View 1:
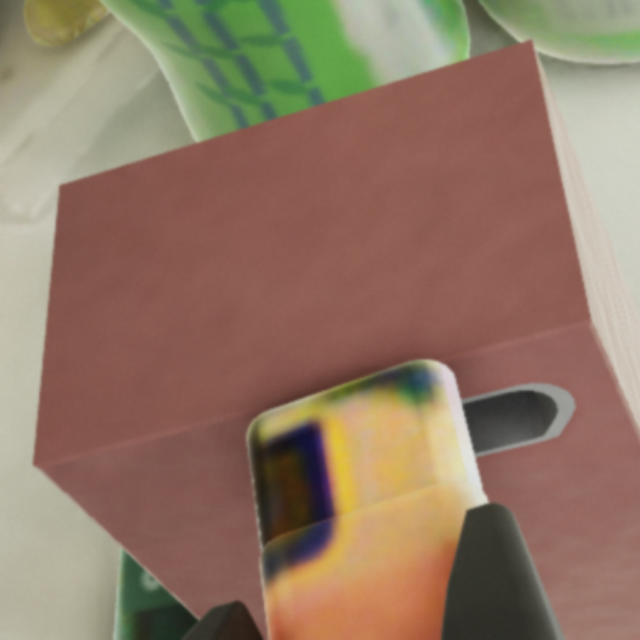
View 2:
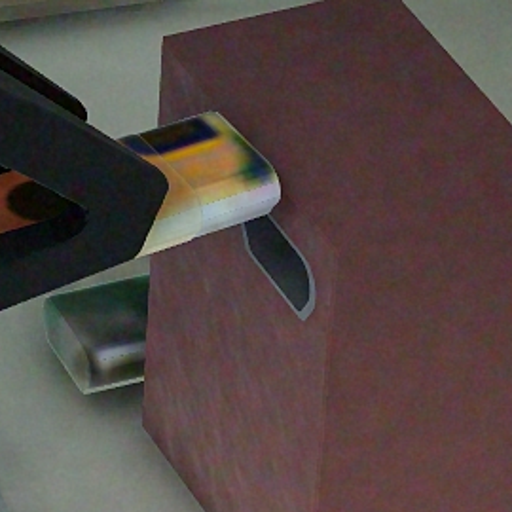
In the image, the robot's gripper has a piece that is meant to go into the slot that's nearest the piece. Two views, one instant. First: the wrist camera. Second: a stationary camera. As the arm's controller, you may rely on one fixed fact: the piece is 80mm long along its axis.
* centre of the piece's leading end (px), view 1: x=351, y=405
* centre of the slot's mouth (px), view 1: x=454, y=432
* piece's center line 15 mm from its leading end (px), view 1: x=375, y=536
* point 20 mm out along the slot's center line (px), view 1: x=476, y=605
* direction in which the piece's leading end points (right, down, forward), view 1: [-0.15, -0.72, 0.68]
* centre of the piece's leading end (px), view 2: x=245, y=161
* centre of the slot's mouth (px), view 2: x=276, y=255
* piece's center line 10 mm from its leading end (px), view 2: x=190, y=178
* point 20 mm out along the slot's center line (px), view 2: x=160, y=283
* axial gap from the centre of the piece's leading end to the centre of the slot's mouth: 3 mm
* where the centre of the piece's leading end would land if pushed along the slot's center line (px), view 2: x=262, y=157
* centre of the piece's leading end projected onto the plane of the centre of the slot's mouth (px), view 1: x=349, y=381

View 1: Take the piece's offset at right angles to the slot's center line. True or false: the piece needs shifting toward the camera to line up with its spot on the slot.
False

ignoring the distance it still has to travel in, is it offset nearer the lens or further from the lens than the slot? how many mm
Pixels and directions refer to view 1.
nearer the lens, 12 mm

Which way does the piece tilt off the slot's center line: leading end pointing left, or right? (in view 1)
left

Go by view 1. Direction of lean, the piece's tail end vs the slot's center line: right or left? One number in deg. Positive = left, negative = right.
-5

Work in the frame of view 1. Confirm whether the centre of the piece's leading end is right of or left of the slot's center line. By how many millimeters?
left, 10 mm

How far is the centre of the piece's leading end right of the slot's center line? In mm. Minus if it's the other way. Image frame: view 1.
-10
